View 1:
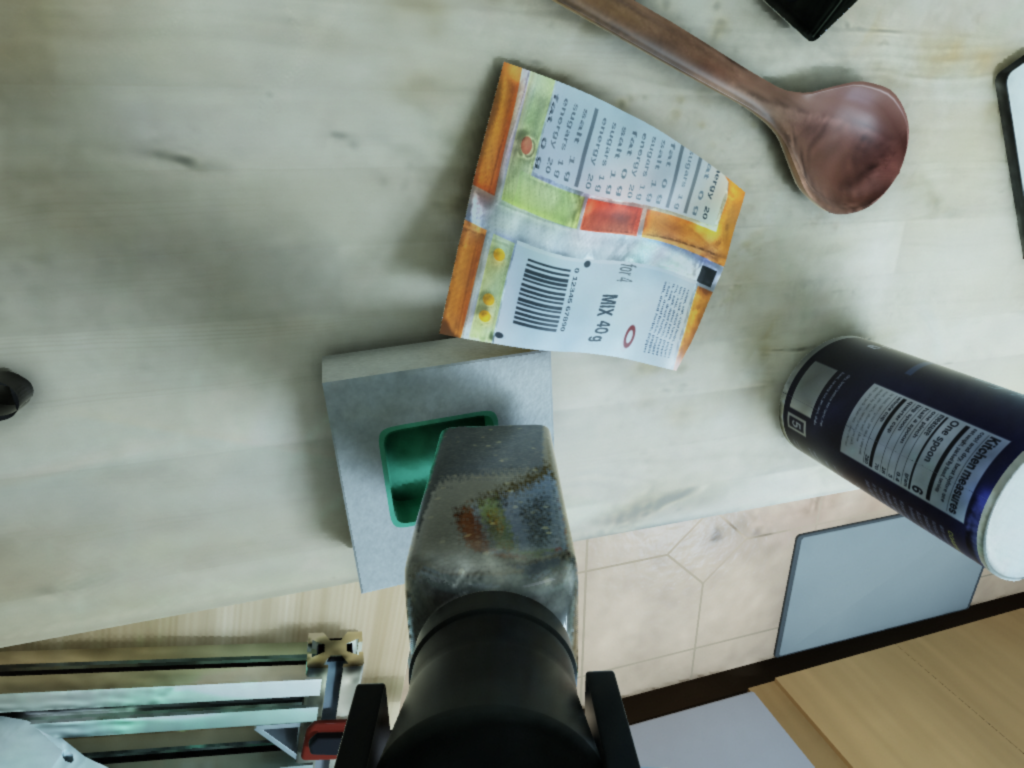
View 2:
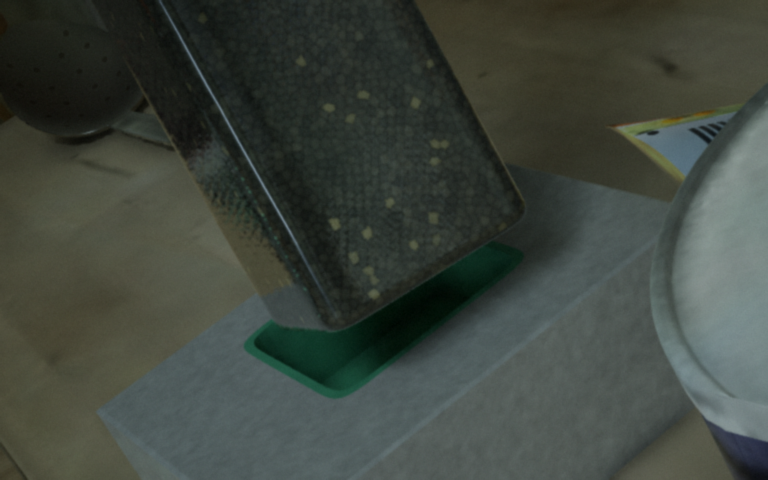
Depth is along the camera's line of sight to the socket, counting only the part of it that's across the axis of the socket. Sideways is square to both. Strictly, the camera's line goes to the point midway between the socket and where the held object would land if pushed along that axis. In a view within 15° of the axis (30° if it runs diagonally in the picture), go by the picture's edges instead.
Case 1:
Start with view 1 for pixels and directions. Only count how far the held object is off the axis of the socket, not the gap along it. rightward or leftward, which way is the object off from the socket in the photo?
rightward
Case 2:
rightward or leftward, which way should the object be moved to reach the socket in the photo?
leftward
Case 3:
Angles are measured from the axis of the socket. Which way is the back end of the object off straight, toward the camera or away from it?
Toward the camera, by 10°.
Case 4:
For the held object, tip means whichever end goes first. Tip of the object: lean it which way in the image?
Left
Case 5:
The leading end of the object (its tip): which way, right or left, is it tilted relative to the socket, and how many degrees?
Right, 13°
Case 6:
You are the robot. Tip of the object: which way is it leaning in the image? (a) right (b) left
a
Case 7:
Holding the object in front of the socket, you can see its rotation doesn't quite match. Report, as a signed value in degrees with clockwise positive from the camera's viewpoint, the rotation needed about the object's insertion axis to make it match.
-2 degrees
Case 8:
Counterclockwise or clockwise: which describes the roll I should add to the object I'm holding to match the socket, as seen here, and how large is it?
Counterclockwise, 2°.
